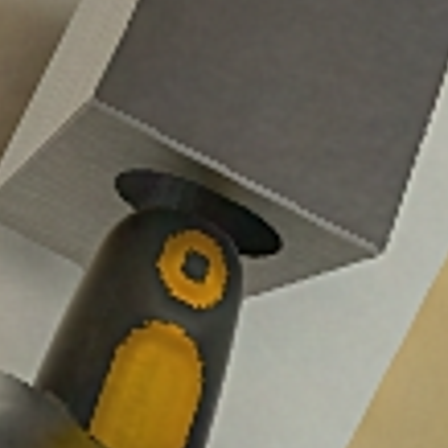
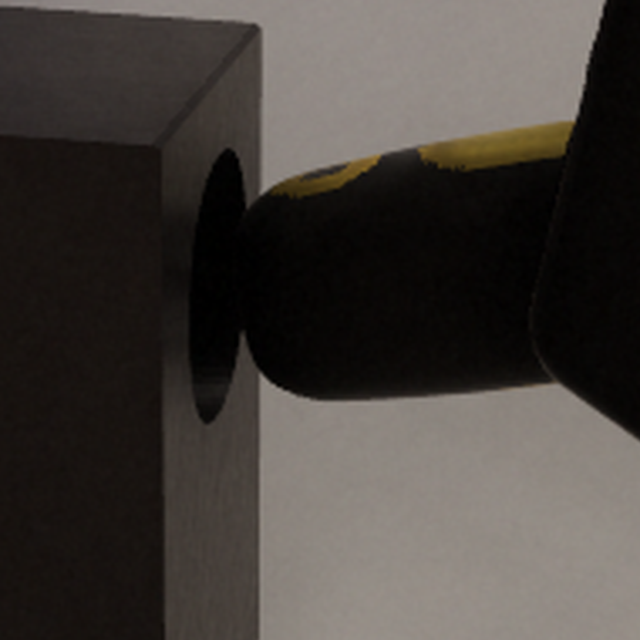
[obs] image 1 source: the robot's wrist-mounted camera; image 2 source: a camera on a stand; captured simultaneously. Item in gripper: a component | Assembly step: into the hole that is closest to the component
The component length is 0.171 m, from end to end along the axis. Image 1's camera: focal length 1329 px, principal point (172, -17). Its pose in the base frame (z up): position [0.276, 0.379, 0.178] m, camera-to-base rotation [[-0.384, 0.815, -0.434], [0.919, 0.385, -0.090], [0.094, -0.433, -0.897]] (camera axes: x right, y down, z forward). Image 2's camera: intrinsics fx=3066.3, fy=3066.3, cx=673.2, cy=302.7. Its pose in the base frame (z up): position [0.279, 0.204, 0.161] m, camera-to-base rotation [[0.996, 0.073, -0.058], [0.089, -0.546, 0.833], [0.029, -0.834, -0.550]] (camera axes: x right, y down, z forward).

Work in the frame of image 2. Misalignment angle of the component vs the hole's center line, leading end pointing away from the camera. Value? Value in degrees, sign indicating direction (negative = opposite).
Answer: +4

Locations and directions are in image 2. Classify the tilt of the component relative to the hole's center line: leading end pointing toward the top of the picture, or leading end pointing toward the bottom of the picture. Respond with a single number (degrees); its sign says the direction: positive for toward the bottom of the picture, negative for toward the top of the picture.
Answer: +12

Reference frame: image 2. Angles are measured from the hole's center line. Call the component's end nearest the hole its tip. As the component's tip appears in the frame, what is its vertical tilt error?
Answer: Tip tilted down

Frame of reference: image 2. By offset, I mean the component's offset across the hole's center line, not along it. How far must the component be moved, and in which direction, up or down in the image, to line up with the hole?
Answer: 1 mm up

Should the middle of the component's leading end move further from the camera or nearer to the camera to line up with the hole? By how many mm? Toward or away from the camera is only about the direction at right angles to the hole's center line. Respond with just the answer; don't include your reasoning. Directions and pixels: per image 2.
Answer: 0 mm

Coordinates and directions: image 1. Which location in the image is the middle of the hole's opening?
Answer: (196, 214)

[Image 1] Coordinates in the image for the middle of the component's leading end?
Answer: (183, 229)

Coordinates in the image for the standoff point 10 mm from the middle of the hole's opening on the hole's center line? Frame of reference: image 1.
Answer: (159, 304)

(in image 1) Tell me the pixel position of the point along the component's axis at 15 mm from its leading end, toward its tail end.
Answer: (137, 361)

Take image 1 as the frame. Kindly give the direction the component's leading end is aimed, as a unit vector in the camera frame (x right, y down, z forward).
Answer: [0.30, -0.72, 0.62]

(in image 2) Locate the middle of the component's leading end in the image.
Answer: (244, 297)

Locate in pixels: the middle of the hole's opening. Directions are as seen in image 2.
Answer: (219, 285)

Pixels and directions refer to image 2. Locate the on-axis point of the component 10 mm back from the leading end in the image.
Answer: (385, 277)

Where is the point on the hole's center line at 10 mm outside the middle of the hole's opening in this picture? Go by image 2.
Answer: (362, 296)

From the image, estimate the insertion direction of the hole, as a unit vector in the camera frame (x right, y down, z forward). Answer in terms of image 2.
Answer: [-1.00, -0.07, 0.06]

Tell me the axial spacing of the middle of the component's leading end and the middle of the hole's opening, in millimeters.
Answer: 2

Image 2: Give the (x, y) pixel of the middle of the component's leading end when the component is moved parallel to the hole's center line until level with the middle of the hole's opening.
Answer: (217, 295)

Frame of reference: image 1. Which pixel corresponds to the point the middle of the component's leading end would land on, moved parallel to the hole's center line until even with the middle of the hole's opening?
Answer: (190, 213)
